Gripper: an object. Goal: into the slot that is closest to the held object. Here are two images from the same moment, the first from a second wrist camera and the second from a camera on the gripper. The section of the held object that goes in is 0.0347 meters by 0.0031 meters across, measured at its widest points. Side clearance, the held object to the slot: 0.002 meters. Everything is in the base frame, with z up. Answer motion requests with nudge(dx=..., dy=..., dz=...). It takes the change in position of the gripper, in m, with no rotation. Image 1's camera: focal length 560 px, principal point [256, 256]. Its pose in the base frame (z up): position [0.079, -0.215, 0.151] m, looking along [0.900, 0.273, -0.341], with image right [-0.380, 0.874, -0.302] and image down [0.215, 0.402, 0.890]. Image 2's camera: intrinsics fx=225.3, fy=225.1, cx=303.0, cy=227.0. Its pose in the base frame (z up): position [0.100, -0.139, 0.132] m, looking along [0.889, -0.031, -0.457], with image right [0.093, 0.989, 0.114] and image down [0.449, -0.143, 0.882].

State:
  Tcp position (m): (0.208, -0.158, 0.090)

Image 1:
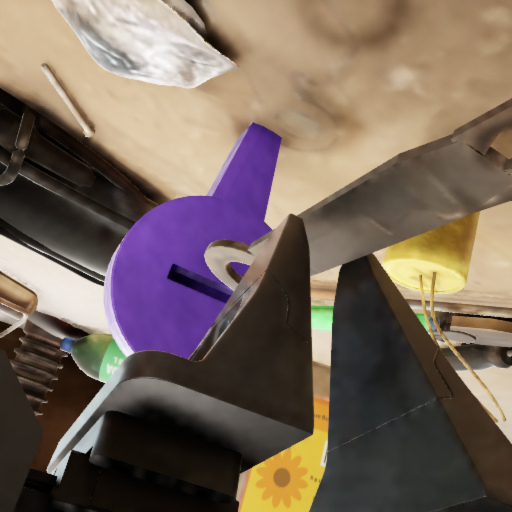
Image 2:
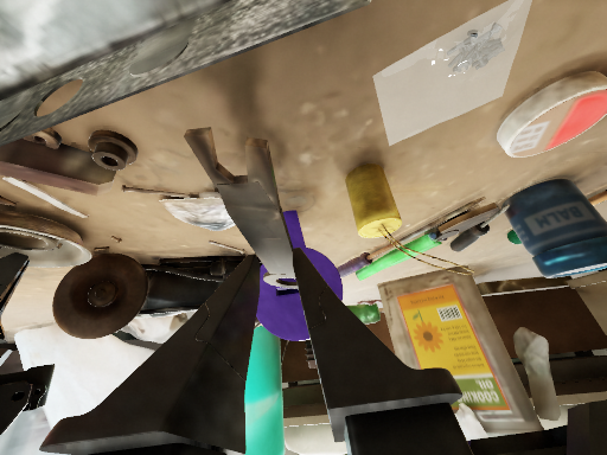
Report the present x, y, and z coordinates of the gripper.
(0.208, -0.158, 0.090)
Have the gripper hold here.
nudge(dx=0.000, dy=0.000, dz=0.000)
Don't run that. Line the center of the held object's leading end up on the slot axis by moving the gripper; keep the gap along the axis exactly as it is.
nudge(dx=0.000, dy=-0.001, dz=-0.004)
